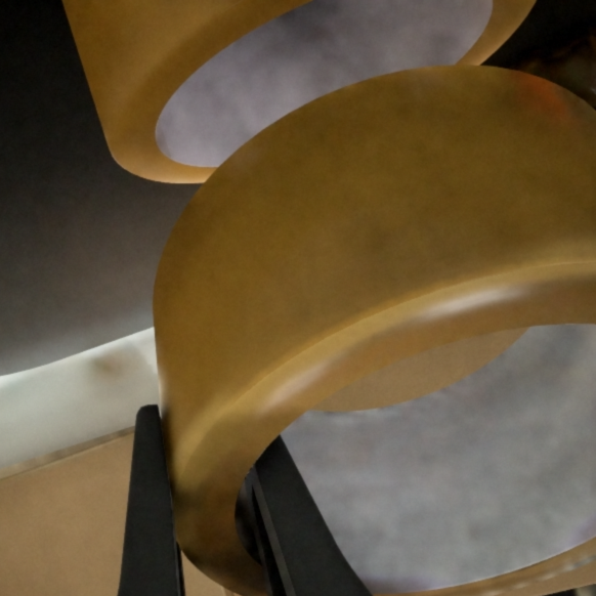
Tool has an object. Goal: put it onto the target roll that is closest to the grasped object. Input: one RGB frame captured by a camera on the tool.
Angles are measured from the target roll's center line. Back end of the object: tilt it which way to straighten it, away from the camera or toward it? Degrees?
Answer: Away from the camera, 39°
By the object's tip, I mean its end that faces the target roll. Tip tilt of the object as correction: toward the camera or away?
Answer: As correction, the tip should be tilted 39° toward the camera.
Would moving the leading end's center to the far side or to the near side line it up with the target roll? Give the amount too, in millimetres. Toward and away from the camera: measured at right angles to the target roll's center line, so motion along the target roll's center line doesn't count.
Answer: far side, 9.3 mm
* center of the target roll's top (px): [317, 88]
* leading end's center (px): [385, 295]
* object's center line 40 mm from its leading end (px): [448, 454]
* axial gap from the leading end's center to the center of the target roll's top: 48.7 mm
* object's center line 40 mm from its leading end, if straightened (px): [446, 483]
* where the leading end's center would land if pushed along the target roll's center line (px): [312, 72]
